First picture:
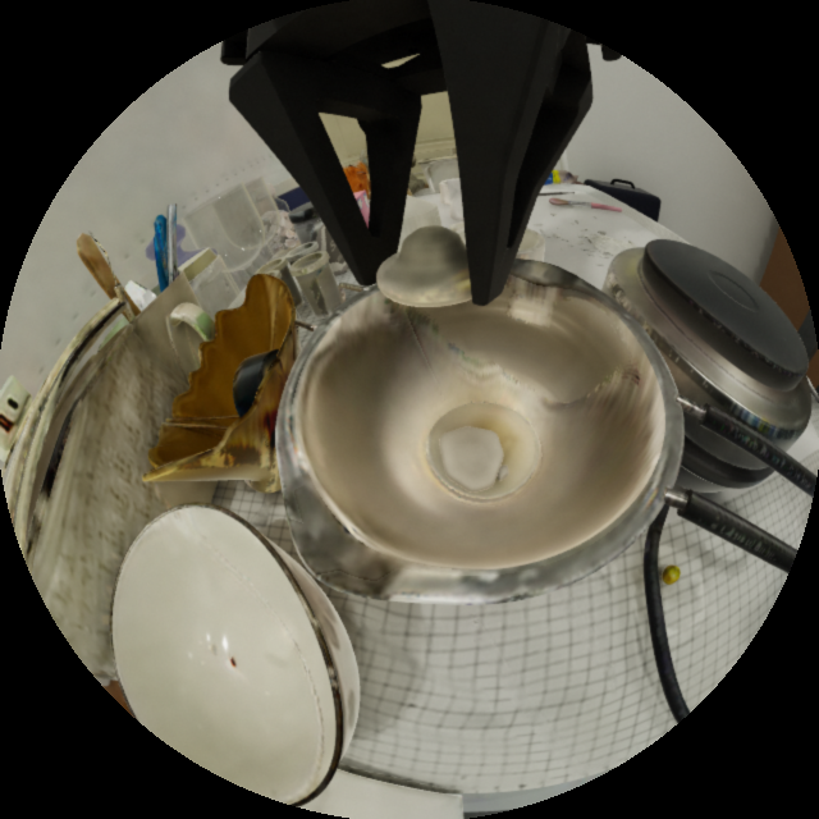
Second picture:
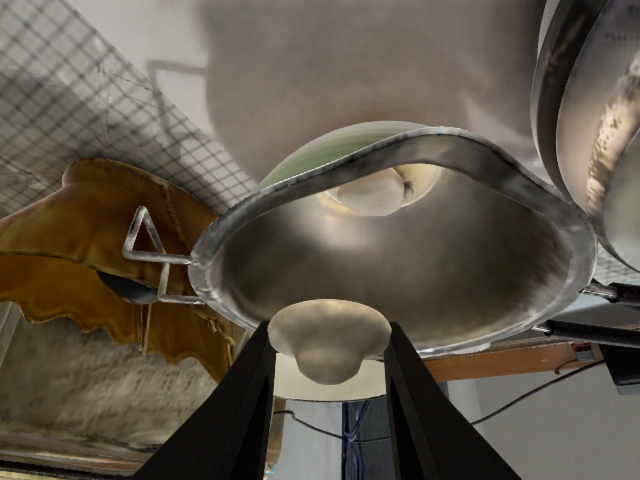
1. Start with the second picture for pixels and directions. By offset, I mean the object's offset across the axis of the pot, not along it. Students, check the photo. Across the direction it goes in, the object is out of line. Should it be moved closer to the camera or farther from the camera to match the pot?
Farther

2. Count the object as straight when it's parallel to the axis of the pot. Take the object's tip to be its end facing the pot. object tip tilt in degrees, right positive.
-1.5

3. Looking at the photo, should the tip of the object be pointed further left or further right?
It should be pointed further right.

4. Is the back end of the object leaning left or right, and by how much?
Right, 1.5°

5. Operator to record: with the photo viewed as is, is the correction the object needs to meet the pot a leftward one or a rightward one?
Rightward

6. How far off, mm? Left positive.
17.3 mm

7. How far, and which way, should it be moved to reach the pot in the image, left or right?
17.3 mm right
